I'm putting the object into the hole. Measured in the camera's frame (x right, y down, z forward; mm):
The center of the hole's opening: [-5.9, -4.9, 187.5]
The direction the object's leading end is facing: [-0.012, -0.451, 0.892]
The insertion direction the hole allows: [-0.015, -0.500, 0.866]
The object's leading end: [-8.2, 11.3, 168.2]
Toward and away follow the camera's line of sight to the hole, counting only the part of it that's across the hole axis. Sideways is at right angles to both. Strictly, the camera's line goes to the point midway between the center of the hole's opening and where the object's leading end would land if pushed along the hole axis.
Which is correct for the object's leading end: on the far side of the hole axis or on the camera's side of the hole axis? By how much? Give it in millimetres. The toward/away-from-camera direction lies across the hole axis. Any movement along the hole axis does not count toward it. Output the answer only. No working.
4.5 mm to the far side

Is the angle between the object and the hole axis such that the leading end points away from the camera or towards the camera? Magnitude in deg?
3° away

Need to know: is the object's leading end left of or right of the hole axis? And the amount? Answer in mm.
2.4 mm left
